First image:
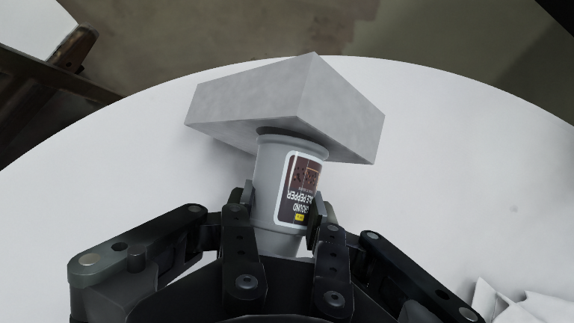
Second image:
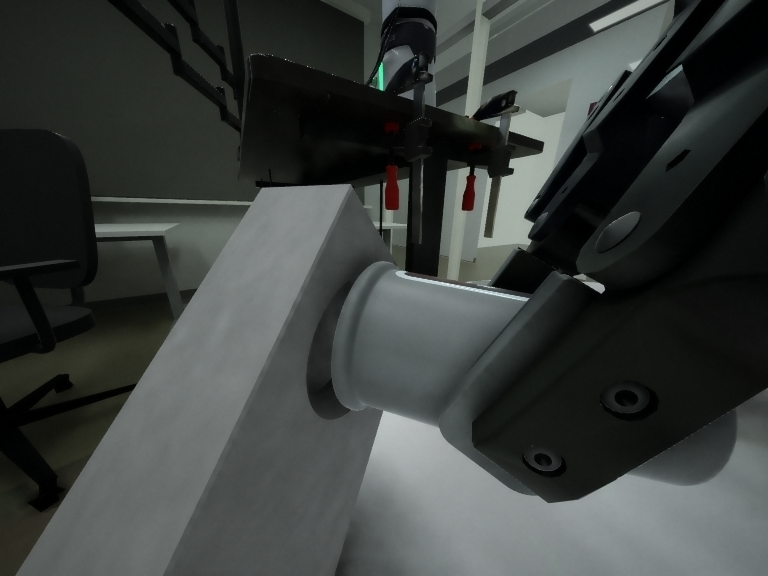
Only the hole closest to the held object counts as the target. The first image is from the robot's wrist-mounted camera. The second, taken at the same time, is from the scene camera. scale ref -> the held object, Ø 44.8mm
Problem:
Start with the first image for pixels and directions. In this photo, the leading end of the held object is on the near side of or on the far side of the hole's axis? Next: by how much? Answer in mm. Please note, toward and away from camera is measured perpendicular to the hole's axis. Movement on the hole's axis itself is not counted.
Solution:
4.5 mm to the near side
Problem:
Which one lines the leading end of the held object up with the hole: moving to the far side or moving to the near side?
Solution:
far side
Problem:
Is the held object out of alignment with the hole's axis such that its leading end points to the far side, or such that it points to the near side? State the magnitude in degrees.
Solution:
1.3° to the near side
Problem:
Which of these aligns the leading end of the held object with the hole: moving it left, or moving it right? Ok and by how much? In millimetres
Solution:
2.0 mm left
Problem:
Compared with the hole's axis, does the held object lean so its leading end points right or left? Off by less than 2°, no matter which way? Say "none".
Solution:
left
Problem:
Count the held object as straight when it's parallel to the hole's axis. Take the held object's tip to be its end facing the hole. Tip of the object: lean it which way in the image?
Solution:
Right
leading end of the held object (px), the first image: (293, 144)
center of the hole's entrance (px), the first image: (290, 140)
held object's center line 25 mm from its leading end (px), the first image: (284, 184)
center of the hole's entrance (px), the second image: (359, 343)
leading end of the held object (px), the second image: (371, 331)
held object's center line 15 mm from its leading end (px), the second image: (416, 343)
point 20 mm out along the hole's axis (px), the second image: (417, 361)
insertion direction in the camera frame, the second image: [-0.89, -0.16, 0.43]
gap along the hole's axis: 3.3 mm
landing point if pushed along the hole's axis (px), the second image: (362, 328)
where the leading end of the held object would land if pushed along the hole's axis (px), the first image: (294, 139)
